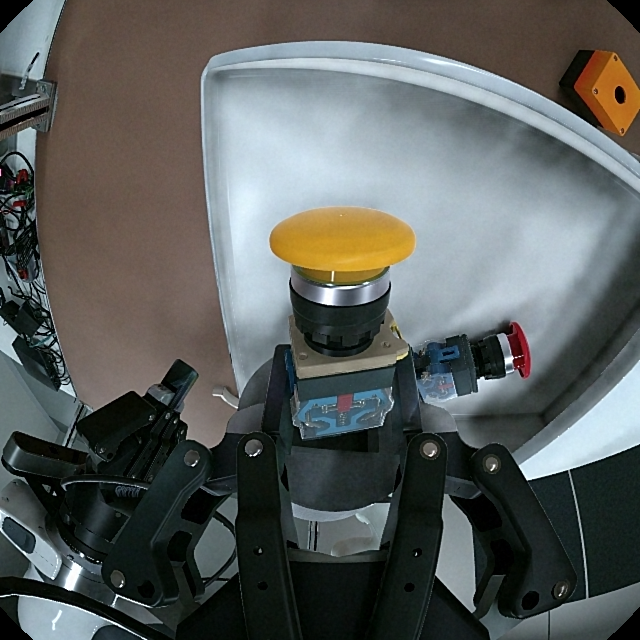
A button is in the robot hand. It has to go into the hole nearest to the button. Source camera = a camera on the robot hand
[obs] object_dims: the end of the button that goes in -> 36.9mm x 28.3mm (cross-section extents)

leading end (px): (335, 408)
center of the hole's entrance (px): (333, 416)
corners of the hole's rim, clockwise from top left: (291, 380), (376, 389), (379, 452), (282, 444)
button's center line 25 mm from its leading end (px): (337, 367)
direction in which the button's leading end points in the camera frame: [0.01, 0.81, 0.59]
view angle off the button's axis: 37°
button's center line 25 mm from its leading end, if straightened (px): (347, 376)
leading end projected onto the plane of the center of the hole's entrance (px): (333, 415)
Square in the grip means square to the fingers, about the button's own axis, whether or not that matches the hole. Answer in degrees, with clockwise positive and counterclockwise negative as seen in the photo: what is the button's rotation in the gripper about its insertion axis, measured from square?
-13°
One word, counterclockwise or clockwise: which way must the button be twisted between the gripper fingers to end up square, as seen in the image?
clockwise
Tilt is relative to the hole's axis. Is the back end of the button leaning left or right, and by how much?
Left, 10°
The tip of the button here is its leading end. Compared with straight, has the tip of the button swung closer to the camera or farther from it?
closer
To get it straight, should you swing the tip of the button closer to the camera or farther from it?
farther
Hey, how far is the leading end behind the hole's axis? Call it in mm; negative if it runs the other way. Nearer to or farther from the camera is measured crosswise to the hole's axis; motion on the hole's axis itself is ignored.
0.5
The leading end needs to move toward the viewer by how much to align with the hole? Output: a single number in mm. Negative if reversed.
0.5
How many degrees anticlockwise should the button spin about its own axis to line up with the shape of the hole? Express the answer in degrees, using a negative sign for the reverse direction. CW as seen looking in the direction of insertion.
-13
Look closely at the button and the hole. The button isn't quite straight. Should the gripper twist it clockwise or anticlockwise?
clockwise
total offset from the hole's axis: 0.5 mm
